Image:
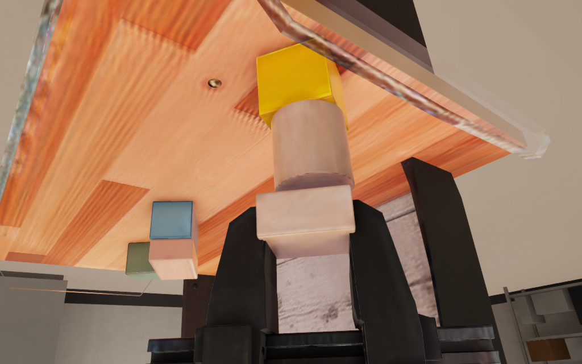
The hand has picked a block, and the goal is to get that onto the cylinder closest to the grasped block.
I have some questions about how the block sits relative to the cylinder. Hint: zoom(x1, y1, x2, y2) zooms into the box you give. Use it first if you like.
zoom(240, 80, 450, 290)
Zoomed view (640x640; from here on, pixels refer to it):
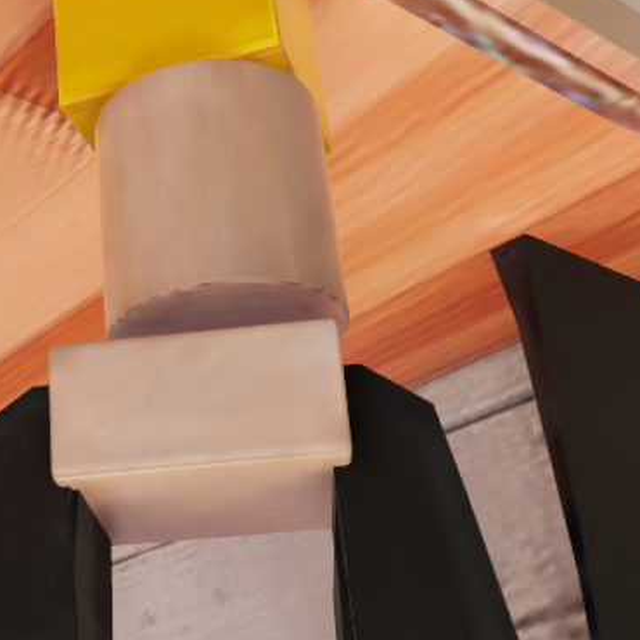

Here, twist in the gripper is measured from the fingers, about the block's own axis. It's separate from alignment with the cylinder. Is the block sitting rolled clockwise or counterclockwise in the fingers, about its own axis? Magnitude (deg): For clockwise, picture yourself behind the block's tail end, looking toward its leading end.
counterclockwise, 1 degree

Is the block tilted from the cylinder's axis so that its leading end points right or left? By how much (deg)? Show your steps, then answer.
Leading end at (203, 379)
10 mm back along its center line: (209, 464)
If it were straight, that would be at (211, 464)
The difference has a component of 2.2 px left
At about 9.16 px/mm, that's 2.2 / 9.16 = 0.2 mm
Its tail end leans asin(0.2 / 10) = 1° that way, so its leading end points right
Answer: right, 1 degree

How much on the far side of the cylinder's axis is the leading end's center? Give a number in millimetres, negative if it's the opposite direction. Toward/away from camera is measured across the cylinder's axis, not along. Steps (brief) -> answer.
Leading end at (203, 379), cylinder at (228, 337)
Gap along the axis ≈ 7.3 mm
Pushed straight on, it lands at (198, 320)
Its miss has a component of 18.9 px to the near side
Scale that way ≈ 3.52 px/mm
Offset = 18.9 / 3.52 = 5.4 mm
Answer: -5.4
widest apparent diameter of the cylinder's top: 244 px
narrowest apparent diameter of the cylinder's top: 99 px
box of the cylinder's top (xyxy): [107, 281, 350, 383]
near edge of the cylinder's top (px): (224, 282)
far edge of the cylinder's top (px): (231, 382)
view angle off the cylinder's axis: 66 degrees
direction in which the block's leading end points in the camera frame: [-0.05, -0.91, 0.42]
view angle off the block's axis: 68 degrees
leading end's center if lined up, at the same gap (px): (234, 394)
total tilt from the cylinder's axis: 1 degree
